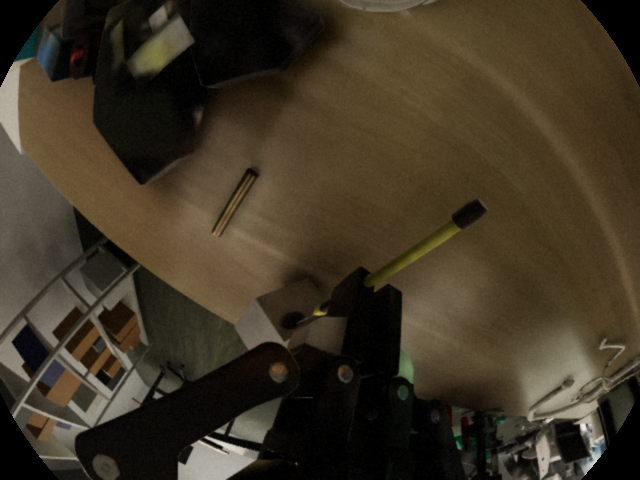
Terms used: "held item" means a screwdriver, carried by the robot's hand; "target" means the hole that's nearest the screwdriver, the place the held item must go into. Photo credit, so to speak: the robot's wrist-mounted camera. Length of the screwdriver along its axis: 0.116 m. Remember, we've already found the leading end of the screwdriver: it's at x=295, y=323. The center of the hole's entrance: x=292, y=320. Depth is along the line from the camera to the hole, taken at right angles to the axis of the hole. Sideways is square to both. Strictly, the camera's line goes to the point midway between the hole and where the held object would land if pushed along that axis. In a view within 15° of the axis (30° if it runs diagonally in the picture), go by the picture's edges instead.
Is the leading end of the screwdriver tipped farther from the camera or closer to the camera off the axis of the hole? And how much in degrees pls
farther, 10 degrees
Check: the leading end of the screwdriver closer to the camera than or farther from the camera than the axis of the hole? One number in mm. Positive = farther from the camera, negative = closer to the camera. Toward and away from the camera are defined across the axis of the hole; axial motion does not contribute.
-5.7
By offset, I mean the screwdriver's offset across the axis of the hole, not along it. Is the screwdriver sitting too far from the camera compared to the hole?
No
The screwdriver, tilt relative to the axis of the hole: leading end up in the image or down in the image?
up
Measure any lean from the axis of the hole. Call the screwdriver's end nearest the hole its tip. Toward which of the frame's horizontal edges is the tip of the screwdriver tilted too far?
Toward the top edge
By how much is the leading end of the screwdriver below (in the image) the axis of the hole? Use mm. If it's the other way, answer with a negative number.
2.6
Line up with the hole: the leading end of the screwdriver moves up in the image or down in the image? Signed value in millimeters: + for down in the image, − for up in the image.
-2.6
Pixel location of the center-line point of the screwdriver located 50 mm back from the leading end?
x=346, y=295
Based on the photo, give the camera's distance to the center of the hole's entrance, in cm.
15.5 cm
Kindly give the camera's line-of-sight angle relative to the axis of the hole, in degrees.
39 degrees
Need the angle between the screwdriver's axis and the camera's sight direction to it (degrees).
30 degrees
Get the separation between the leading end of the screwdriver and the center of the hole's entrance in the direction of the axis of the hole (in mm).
6.6 mm
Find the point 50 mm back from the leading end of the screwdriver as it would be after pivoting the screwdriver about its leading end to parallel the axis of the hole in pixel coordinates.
x=347, y=276
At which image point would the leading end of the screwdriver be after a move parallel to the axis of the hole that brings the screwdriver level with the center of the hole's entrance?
x=290, y=328
